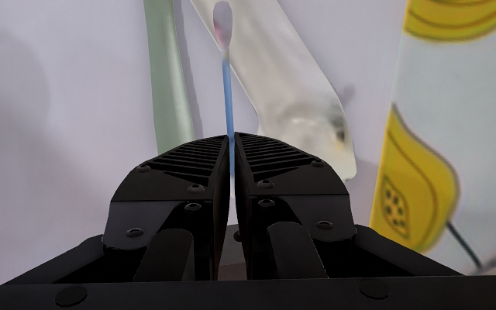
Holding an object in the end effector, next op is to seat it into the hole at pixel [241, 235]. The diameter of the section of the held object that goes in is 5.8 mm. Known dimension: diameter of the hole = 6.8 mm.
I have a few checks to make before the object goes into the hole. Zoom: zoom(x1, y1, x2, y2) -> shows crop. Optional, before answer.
zoom(160, 110, 310, 260)
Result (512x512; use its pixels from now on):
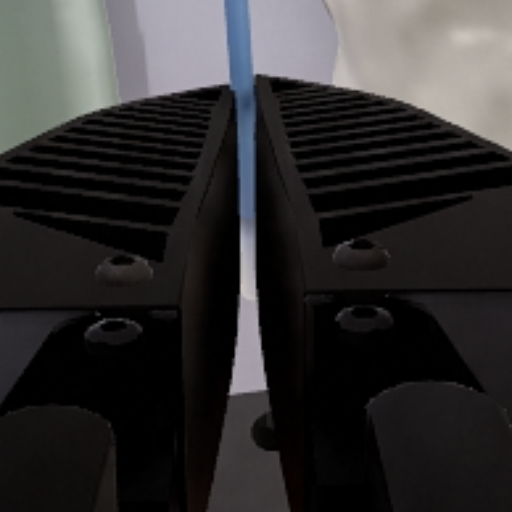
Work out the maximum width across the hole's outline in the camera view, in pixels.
54 px
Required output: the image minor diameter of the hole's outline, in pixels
41 px
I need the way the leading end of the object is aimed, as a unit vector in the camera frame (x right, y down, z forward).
[0.03, 0.75, 0.66]
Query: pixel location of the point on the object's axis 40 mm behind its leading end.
(237, 27)
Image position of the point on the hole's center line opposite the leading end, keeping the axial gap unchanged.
(258, 338)
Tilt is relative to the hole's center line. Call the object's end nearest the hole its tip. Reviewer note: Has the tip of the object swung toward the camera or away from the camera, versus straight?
The tip has swung 5° away from the camera.
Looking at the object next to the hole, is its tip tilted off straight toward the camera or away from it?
Its tip is tilted off away from the camera.
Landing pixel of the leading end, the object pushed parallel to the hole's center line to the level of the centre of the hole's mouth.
(274, 384)
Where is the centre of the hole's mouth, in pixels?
(277, 430)
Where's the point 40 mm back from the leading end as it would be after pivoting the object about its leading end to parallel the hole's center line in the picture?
(200, 16)
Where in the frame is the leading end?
(256, 293)
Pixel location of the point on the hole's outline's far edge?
(273, 409)
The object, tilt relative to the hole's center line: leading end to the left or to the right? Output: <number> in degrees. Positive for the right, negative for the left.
-5
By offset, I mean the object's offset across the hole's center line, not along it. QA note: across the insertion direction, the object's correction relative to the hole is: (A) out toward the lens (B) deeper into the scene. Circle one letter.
A
